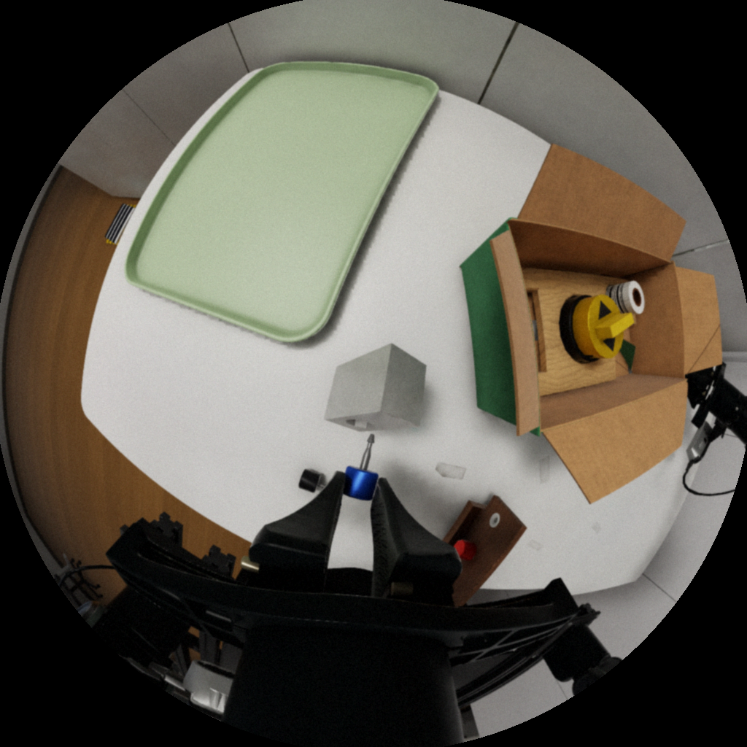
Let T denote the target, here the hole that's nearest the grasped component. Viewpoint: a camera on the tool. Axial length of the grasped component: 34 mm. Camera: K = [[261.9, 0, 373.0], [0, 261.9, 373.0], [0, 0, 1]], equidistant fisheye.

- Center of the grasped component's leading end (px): (372, 434)
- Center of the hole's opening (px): (360, 424)
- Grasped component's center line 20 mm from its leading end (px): (362, 470)
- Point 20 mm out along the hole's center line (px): (353, 459)
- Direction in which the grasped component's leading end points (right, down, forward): [0.25, -0.92, 0.30]
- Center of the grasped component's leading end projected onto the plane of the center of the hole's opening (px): (374, 425)

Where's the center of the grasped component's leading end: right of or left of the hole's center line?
Right

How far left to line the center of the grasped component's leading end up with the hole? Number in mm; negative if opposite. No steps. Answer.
7

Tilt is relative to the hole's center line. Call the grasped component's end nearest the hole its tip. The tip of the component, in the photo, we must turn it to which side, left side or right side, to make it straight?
left

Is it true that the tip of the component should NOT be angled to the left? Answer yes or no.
no

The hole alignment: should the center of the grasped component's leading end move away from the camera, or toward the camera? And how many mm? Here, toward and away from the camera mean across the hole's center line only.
Hard to tell from this view: probably between 1 mm away and 12 mm away. I'd look again from closer, or from another side.
